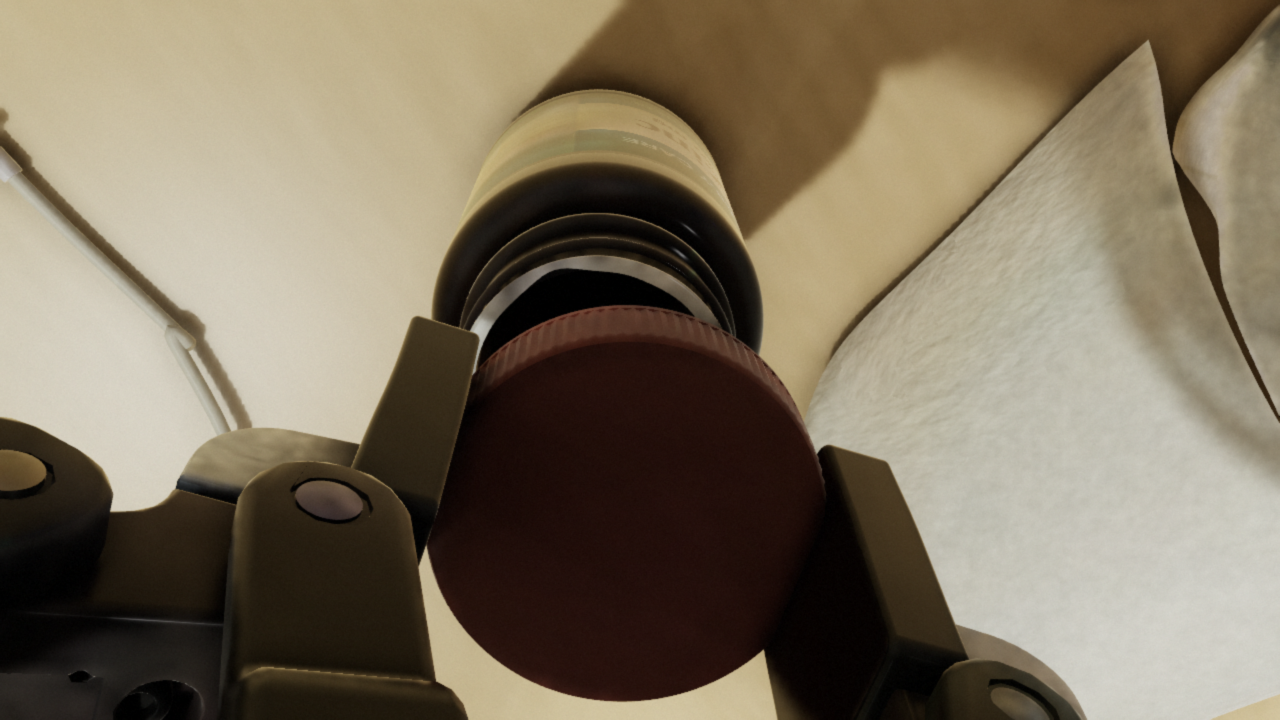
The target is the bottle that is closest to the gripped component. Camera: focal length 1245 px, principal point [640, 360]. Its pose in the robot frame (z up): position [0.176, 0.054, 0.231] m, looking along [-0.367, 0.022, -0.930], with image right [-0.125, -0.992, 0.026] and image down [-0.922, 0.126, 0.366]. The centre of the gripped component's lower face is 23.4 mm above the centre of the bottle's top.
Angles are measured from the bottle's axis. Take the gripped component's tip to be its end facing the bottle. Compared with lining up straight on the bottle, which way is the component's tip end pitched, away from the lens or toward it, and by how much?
Away from the lens, 2.8°
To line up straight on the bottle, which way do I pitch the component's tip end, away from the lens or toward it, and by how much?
Toward the lens, 2.8°
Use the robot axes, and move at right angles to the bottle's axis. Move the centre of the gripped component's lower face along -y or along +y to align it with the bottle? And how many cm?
+y, 0.29 cm
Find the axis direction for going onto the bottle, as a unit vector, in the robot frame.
[0.00, 0.00, -1.00]
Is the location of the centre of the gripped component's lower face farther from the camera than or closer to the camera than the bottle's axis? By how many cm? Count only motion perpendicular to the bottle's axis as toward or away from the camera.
Farther, 0.14 cm
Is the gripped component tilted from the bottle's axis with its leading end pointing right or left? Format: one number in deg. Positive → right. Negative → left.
-1.1
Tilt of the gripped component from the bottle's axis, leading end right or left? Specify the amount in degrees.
Left, 1.1°
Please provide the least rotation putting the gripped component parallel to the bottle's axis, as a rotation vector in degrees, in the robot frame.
[-1, -3, 0]
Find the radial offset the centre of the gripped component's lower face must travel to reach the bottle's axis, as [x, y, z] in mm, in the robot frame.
[1.8, 2.9, 0.0]
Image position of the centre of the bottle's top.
[596, 390]
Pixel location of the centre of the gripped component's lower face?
[624, 486]
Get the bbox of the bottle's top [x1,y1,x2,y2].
[459, 257, 736, 514]
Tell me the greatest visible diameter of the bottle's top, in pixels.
278 px
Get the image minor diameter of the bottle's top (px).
256 px
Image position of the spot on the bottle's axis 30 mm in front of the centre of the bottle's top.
[594, 504]
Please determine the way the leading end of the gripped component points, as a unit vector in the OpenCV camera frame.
[-0.05, -0.32, 0.95]
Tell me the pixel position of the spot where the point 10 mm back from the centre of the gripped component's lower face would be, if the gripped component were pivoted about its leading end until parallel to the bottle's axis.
[625, 532]
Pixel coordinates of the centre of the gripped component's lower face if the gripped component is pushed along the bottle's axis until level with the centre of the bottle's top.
[621, 400]
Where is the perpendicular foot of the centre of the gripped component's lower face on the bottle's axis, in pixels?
[595, 475]
